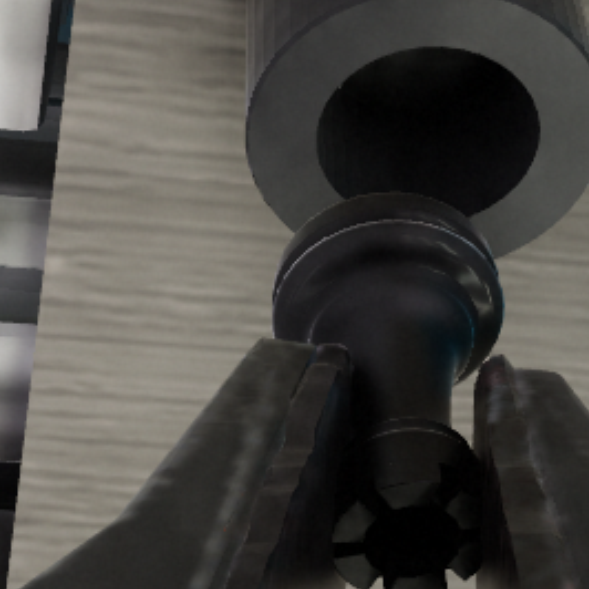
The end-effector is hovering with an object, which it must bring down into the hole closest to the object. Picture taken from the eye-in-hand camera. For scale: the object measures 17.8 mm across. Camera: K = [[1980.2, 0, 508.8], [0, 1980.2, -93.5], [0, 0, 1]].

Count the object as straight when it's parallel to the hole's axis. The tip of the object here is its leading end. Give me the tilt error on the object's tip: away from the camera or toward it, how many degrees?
Away from the camera, 2°
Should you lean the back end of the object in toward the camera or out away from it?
away
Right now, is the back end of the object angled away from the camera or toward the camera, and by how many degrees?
Toward the camera, 2 degrees
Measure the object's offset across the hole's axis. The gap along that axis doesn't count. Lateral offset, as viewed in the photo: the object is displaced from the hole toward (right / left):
Left
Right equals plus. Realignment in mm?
4.7 mm
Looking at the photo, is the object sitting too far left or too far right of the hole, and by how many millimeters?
Too far left, 4.7 mm
